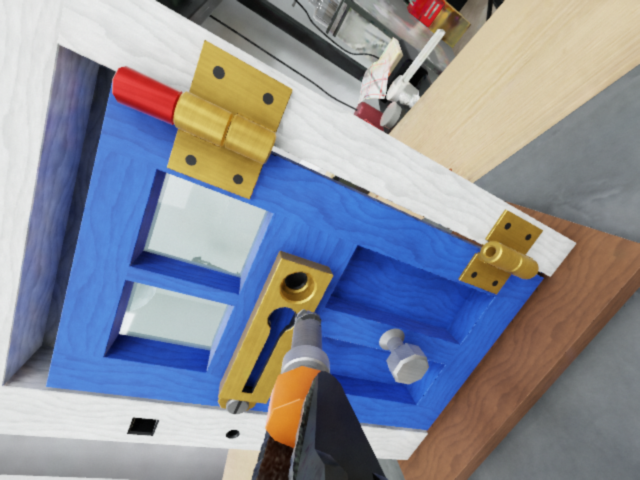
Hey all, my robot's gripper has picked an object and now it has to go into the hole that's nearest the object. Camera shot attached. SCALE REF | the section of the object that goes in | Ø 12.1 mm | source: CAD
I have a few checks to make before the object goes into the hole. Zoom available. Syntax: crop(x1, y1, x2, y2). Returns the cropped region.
crop(250, 260, 400, 410)
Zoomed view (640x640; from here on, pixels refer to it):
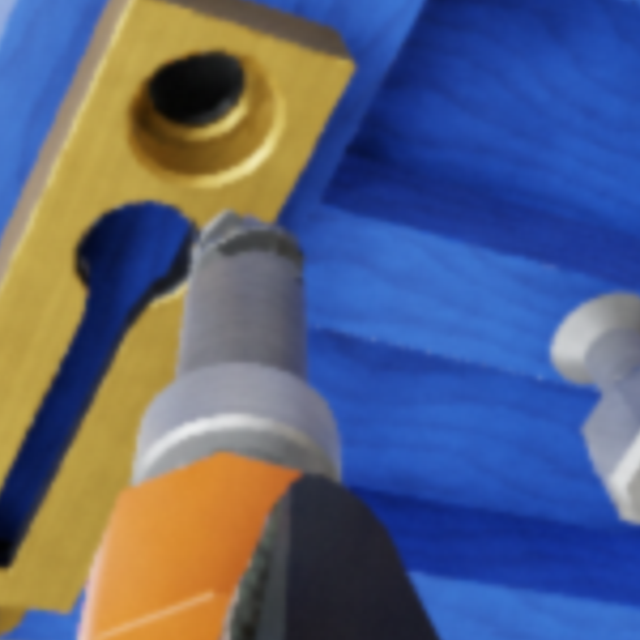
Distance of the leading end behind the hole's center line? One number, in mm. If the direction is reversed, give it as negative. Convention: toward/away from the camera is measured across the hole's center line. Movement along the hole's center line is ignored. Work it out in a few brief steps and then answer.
Leading end at (249, 222), hole at (206, 118)
Gap along the axis ≈ 18.4 mm
Pushed straight in, it lands at (223, 131)
Its miss has a component of 17.4 px away from the viewer
Scale that way ≈ 6.84 px/mm
Offset = 17.4 / 6.84 = 2.5 mm
Answer: 2.5
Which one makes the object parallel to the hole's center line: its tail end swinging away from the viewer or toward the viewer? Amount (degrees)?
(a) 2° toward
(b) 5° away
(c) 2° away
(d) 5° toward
b
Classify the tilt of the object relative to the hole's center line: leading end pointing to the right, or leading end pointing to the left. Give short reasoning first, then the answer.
Leading end at (249, 222)
30 mm back along its center line: (239, 427)
If it were straight, that would be at (310, 433)
The difference has a component of 66.3 px to the left
At about 11.69 px/mm, that's 66.3 / 11.69 = 5.7 mm
Its tail end leans asin(5.7 / 30) = 11° that way, so its leading end points to the right
Answer: right
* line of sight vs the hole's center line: 33°
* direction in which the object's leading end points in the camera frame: [-0.01, -0.34, 0.94]
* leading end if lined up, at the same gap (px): (230, 208)
